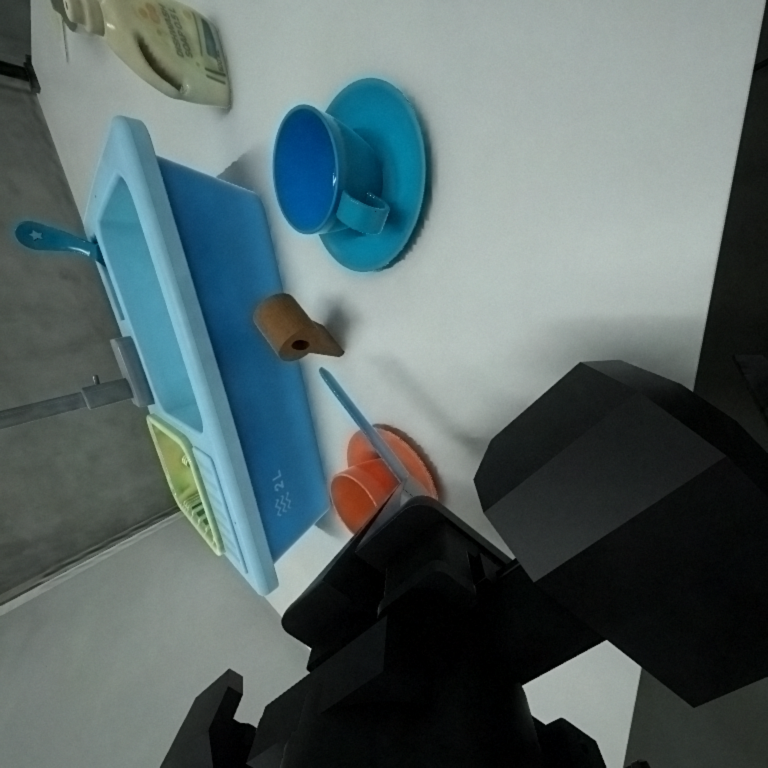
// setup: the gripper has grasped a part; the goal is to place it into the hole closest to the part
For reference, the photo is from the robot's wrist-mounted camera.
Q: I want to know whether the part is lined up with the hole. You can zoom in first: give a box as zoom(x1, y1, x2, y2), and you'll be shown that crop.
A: zoom(240, 280, 390, 430)
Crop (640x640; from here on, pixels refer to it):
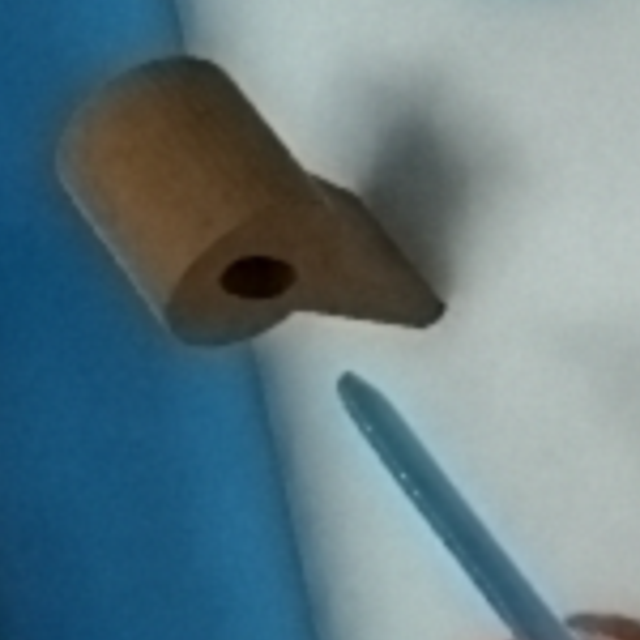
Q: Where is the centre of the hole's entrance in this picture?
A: (259, 278)
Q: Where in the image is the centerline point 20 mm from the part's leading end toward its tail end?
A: (421, 475)
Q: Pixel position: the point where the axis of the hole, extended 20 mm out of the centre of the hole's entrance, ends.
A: (329, 370)
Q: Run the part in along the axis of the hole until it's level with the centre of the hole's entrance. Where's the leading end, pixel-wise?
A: (251, 249)
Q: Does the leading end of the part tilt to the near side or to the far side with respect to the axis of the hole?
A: Far side
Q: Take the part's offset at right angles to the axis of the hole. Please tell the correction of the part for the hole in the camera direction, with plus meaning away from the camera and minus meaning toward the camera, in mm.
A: +8.2 mm
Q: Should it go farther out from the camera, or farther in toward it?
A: Farther out from the camera, 8.2 mm.
